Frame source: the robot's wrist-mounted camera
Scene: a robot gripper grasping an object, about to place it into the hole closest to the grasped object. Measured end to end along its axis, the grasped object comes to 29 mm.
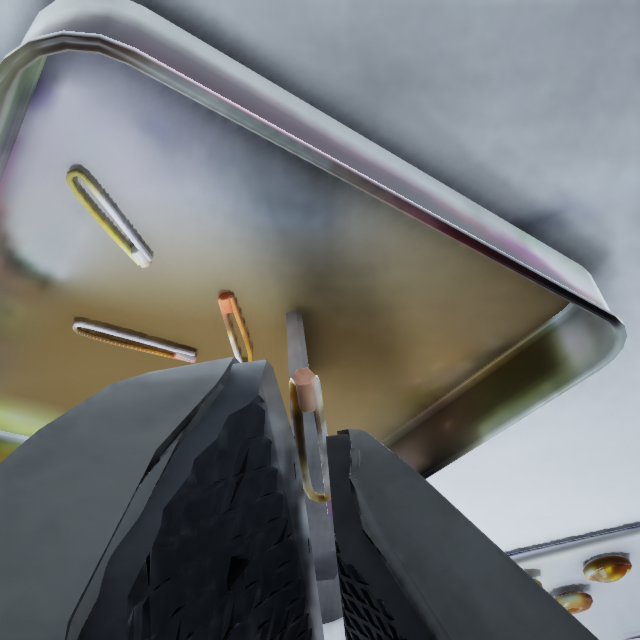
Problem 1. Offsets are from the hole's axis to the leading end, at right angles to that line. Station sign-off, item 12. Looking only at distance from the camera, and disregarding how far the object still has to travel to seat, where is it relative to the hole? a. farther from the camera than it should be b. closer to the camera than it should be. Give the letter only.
a
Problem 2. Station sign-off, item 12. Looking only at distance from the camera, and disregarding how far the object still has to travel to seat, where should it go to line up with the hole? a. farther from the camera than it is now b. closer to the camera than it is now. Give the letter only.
b
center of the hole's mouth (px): (316, 566)
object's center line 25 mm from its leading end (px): (307, 398)
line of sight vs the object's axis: 24°
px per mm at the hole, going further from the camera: 6.9
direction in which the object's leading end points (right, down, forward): [0.06, 0.65, 0.76]
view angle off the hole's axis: 19°
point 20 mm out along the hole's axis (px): (306, 510)
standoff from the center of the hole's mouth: 13.1 mm
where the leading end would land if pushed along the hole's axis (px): (326, 537)
